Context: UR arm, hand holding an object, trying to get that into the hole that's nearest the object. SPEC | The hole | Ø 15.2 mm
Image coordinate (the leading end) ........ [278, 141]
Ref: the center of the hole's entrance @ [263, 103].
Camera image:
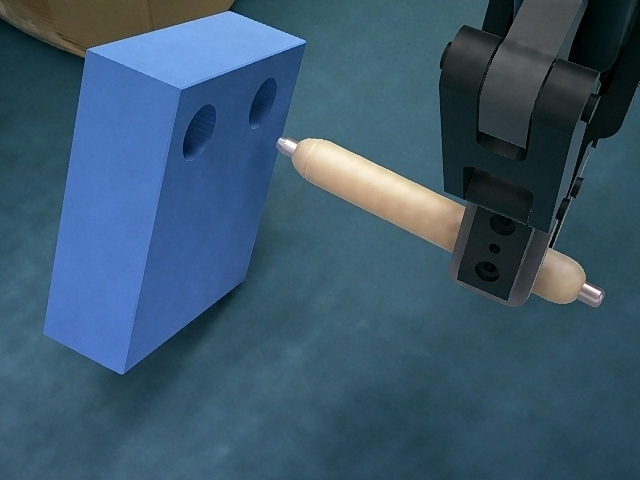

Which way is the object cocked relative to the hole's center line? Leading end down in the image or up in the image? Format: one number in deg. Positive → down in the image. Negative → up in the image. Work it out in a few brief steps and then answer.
Leading end at [278, 141]
50 mm back along its center line: [435, 218]
If it were straight, that would be at [438, 210]
The difference has a component of 9.4 px down in the image
At about 3.68 px/mm, that's 9.4 / 3.68 = 2.6 mm
Its tail end leans asin(2.6 / 50) = 3° that way, so its leading end points up in the image
=> -3
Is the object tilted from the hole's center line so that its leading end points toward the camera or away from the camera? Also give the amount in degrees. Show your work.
If it were straight, the object would be seen about 70° from end-on
It's seen about 73° from end-on
Its tail end leans 73 - 70 = 3° away from the camera, so its leading end points toward the camera
=> Toward, 3 deg
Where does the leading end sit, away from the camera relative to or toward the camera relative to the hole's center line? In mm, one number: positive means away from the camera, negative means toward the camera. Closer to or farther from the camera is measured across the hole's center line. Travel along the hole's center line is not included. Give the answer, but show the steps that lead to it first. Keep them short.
Leading end at [278, 141], hole at [263, 103]
Gap along the axis ≈ 6.5 mm
Pushed straight in, it lands at [258, 133]
Its miss has a component of 7.2 px away from the camera
Scale that way ≈ 1.28 px/mm
Offset = 7.2 / 1.28 = 5.6 mm
=> 5.6
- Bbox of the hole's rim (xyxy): [249, 77, 276, 129]
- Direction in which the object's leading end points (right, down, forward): [-0.87, -0.44, 0.21]
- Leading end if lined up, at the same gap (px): [283, 111]
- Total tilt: 4 deg
